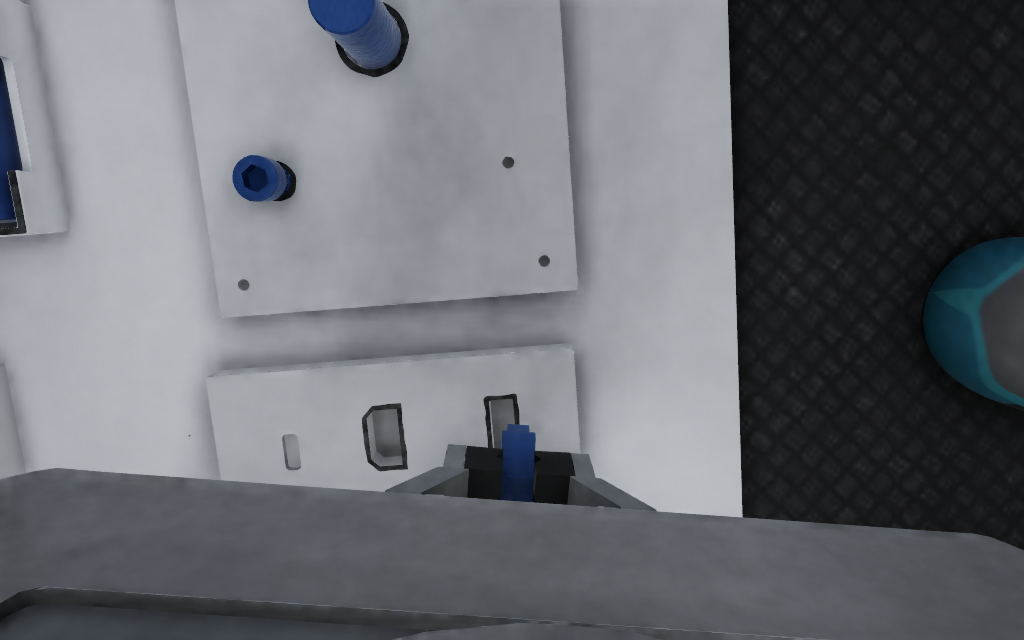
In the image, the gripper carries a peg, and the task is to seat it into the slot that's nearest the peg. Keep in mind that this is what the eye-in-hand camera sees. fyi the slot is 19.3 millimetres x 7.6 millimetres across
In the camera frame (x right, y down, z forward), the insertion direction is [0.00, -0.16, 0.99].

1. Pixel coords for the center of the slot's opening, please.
[503, 429]

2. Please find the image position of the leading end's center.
[516, 454]

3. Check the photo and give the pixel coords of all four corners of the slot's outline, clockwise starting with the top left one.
[488, 400], [513, 398], [517, 458], [493, 460]

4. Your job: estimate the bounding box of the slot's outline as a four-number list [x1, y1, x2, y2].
[488, 398, 517, 460]

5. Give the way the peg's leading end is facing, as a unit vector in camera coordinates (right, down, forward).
[0.01, -0.22, 0.98]

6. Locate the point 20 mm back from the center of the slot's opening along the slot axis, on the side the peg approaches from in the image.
[502, 452]

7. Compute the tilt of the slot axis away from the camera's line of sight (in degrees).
18°

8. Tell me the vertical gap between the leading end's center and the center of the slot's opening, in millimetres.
16 mm

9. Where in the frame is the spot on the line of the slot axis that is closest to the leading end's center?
[502, 446]

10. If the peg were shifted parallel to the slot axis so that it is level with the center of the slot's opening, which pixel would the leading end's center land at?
[515, 436]

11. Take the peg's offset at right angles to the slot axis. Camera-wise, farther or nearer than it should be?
Farther

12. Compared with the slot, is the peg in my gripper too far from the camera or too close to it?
It's too far from the camera.

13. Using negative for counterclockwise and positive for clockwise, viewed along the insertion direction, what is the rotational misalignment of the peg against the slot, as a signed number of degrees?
+8°

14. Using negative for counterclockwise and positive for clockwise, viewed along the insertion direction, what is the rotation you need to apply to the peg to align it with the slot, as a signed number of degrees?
-8°

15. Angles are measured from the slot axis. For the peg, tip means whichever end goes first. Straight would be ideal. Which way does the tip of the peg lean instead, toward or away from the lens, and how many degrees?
Toward the lens, 4°

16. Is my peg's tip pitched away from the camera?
No.

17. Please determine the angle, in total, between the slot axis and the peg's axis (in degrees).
4°
